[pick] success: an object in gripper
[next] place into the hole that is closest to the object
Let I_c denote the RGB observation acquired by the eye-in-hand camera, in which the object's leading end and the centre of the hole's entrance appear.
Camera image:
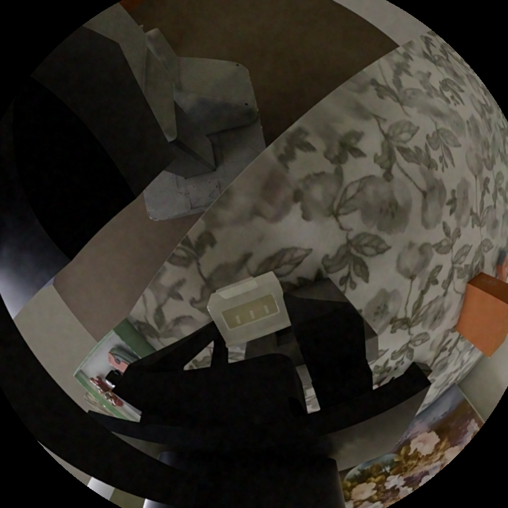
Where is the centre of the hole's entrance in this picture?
(305, 325)
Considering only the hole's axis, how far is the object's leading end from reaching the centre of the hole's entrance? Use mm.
13 mm
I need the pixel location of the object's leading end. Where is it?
(258, 328)
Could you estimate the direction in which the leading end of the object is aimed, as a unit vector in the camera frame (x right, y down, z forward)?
[0.35, 0.92, 0.19]
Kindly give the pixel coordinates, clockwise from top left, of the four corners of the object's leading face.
(228, 330), (286, 309), (294, 324), (226, 348)
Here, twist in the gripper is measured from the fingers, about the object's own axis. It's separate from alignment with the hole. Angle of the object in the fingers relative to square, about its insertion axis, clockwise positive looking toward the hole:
-8°
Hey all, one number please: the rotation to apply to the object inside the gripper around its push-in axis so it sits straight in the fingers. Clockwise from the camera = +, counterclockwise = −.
8°
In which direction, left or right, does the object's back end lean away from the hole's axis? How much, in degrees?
right, 1°
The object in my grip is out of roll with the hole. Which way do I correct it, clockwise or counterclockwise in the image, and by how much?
Clockwise, by 8°.
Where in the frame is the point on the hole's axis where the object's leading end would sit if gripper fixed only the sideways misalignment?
(301, 311)
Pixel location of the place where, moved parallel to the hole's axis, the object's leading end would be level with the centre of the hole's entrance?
(264, 341)
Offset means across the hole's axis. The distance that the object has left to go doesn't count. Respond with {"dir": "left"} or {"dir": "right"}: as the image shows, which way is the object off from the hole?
{"dir": "left"}
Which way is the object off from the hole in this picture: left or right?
left
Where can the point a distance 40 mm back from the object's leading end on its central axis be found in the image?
(237, 279)
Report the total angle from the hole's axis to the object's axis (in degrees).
1°
